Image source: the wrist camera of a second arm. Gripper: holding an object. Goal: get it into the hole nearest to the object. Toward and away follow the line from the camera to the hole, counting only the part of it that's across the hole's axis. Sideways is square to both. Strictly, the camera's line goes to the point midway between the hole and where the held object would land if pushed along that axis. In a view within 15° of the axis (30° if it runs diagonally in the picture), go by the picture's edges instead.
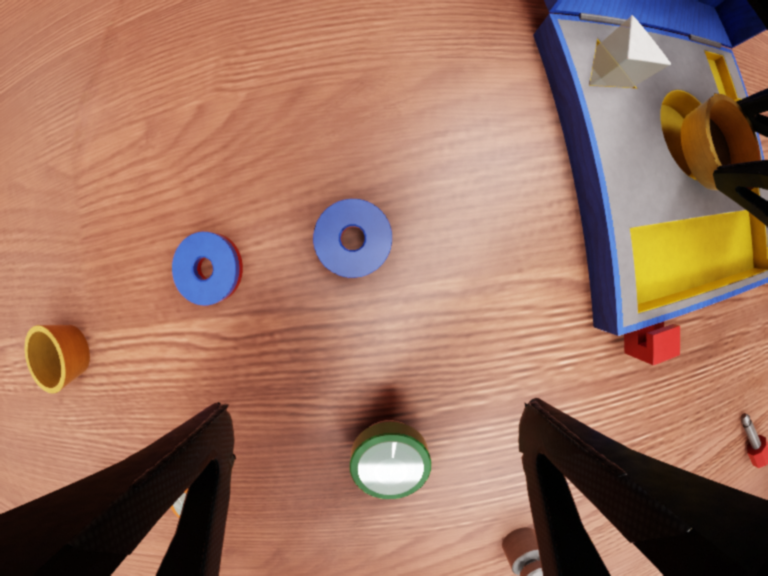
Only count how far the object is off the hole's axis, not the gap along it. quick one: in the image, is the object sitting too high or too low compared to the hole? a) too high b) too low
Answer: b
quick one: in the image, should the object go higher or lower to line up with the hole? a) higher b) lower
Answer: a
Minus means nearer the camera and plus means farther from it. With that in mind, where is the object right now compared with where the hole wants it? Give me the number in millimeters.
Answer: +4.4 mm
